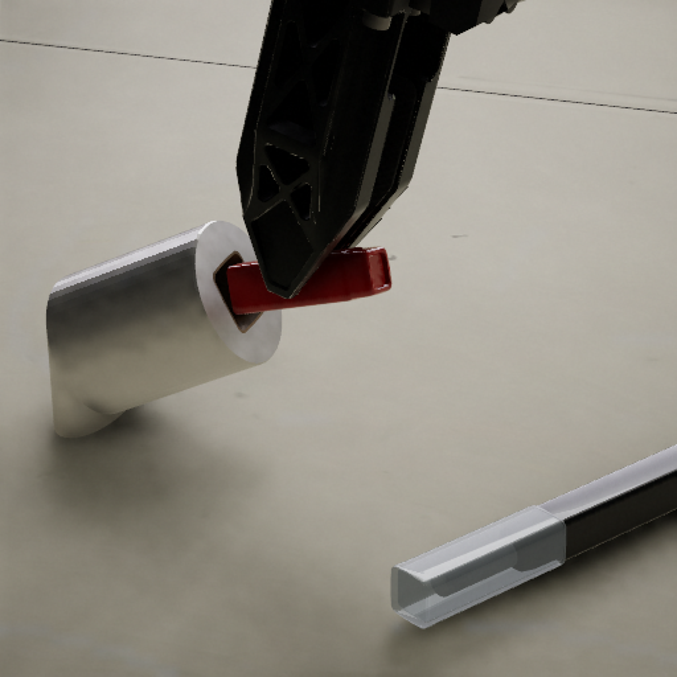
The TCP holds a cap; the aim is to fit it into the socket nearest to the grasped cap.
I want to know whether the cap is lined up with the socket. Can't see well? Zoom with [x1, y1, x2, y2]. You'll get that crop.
[150, 140, 400, 390]
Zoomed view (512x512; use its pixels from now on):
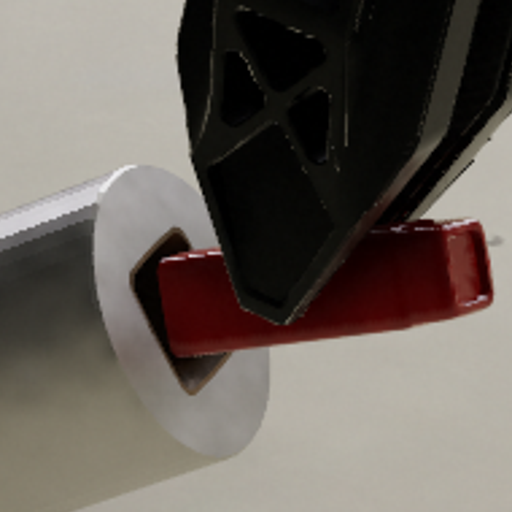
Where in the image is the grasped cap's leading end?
(189, 303)
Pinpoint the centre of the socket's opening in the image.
(183, 310)
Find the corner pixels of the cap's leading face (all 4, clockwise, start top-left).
(153, 260), (207, 246), (224, 345), (170, 361)
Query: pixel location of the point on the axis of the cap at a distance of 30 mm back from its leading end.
(428, 272)
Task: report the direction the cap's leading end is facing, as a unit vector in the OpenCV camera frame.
[-0.85, 0.10, 0.51]
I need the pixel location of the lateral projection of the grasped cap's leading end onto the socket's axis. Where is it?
(219, 297)
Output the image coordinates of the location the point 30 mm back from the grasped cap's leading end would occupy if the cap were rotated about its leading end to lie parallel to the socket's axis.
(421, 220)
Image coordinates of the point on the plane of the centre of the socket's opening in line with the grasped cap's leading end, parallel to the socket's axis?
(153, 316)
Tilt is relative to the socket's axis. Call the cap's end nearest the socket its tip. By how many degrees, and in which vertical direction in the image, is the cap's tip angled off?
10° up
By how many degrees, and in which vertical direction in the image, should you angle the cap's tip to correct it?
10° down
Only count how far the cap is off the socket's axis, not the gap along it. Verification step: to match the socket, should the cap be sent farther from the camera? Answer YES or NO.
YES
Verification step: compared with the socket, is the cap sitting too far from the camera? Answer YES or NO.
NO
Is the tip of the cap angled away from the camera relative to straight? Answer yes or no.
yes
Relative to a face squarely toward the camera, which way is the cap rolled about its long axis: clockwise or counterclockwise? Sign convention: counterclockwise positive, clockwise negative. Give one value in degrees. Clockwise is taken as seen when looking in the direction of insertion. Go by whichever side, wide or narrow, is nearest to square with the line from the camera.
4
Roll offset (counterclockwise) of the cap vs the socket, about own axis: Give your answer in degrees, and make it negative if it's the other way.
-17
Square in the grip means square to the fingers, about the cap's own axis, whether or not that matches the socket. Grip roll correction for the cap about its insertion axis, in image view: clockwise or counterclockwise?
counterclockwise
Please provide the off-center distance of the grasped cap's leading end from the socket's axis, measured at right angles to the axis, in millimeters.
6 mm
